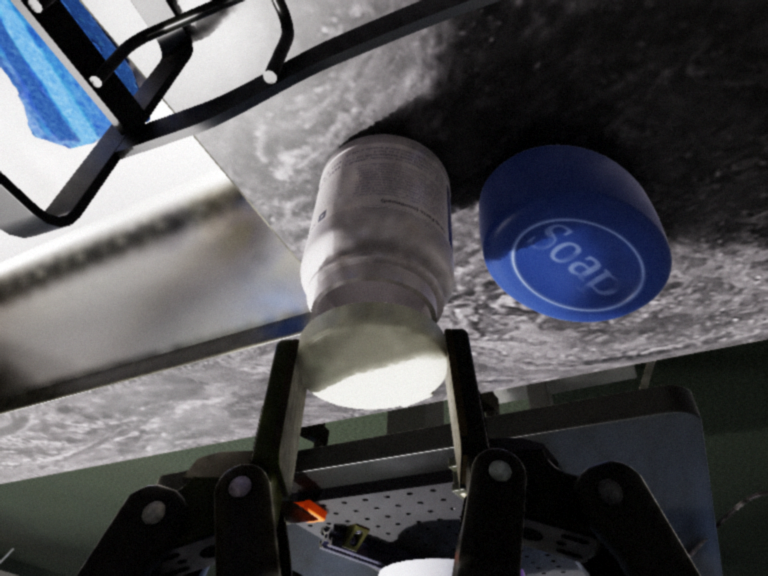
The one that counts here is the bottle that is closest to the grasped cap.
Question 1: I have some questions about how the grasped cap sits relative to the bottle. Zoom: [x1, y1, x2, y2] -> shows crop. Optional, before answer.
[280, 220, 500, 440]
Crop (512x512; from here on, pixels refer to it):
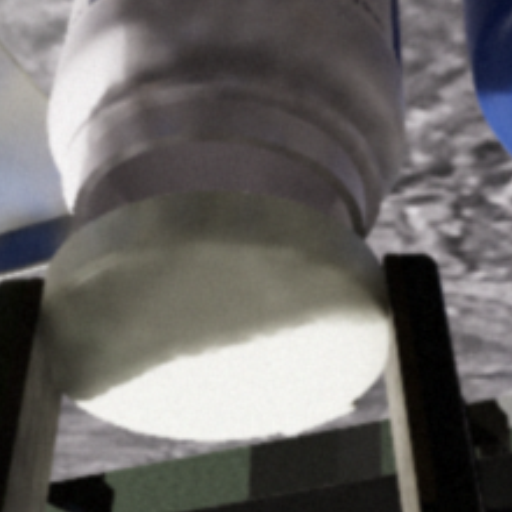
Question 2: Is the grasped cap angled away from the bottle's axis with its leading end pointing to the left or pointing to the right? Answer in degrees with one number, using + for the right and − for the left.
-5
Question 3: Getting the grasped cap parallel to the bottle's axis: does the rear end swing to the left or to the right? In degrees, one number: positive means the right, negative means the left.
-5
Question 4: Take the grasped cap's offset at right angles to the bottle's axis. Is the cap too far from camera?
Yes
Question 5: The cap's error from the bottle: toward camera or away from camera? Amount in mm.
Away from camera, 5 mm.
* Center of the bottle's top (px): (218, 233)
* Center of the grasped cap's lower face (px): (214, 301)
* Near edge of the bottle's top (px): (227, 132)
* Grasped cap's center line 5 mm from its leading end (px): (215, 335)
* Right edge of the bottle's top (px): (364, 247)
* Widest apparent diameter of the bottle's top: 293 px
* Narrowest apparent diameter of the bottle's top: 183 px
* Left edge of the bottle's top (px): (71, 219)
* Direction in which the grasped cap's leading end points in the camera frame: [-0.02, -0.74, 0.68]
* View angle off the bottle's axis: 52°
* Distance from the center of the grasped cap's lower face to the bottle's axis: 5 mm
